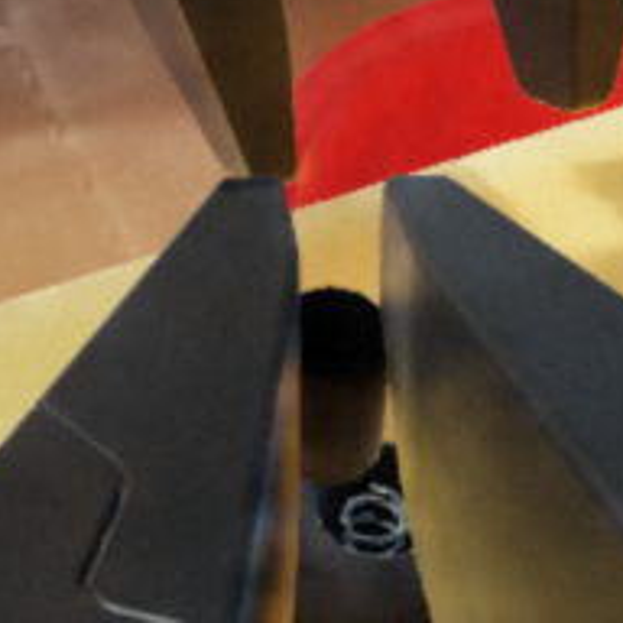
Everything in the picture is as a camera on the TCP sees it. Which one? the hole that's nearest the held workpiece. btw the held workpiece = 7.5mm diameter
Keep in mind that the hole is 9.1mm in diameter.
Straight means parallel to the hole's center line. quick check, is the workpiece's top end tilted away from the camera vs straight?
no
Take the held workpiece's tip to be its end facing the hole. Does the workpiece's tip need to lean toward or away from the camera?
It needs to lean toward the camera.
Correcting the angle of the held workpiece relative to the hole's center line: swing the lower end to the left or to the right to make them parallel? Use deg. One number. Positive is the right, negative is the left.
+1
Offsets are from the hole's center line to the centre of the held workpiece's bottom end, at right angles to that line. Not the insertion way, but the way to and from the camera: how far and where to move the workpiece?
1.7 mm farther from the camera
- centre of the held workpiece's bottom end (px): [326, 439]
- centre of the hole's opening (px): [376, 499]
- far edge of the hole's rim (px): [378, 449]
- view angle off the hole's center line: 39°
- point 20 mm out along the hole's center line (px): [389, 299]
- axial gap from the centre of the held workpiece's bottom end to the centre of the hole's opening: 7.9 mm
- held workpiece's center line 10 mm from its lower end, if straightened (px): [330, 336]
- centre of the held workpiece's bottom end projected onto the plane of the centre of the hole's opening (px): [323, 513]
